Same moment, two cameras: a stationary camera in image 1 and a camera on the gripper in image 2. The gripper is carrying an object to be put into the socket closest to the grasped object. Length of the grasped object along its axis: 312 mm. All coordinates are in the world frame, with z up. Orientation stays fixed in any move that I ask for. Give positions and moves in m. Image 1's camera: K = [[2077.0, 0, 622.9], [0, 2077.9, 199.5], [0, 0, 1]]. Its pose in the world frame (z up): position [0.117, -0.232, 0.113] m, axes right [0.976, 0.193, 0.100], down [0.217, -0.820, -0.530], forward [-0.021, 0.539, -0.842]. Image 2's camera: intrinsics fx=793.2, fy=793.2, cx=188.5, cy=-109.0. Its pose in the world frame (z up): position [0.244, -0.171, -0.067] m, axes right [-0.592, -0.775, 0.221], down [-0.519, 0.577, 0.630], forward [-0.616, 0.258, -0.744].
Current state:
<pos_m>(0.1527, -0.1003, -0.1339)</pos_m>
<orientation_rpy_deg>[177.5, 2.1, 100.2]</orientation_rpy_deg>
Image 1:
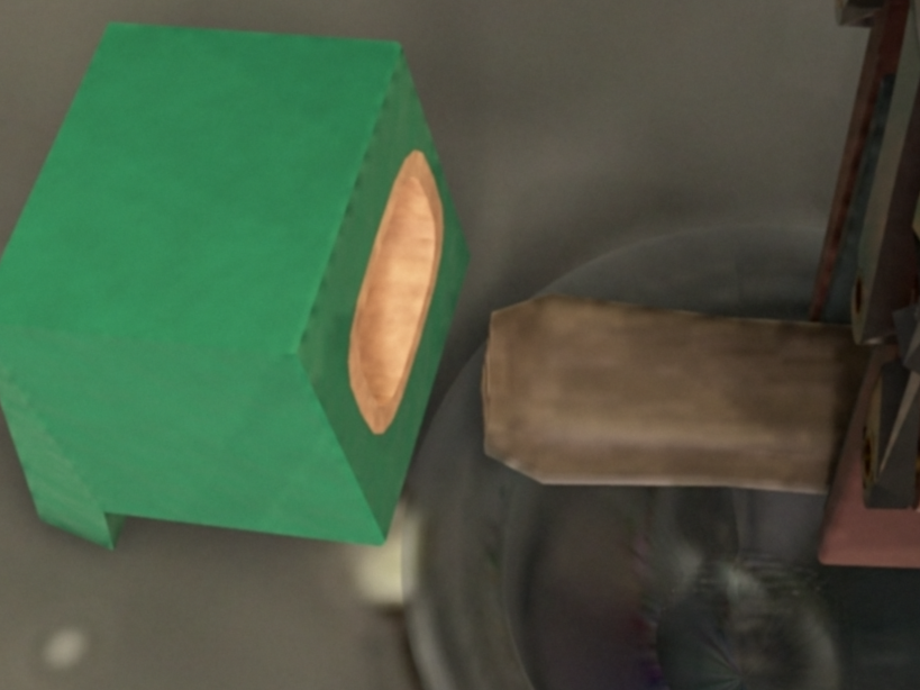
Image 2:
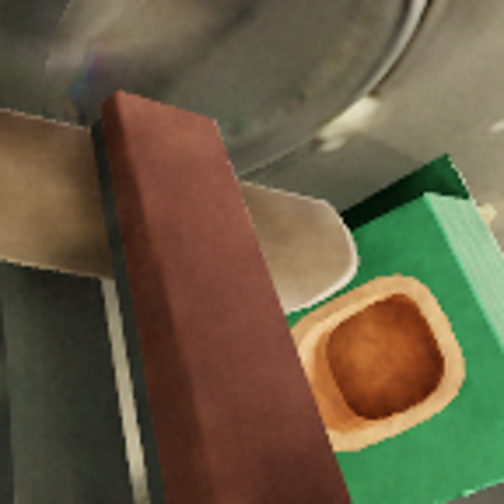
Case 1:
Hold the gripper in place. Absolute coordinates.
(0.1527, -0.1003, -0.1339)

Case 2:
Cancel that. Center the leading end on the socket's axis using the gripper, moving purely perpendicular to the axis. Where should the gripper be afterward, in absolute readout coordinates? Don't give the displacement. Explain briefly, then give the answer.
Now at (0.1527, -0.1003, -0.1339)
Move by (-0.0041, 0.0026, 0.0162)
x: 0.1527 - 0.0041 = 0.1486
y: -0.1003 + 0.0026 = -0.0977
z: -0.1339 + 0.0162 = -0.1177
Answer: (0.1486, -0.0977, -0.1177)

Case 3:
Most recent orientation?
[177.5, 2.1, 100.2]
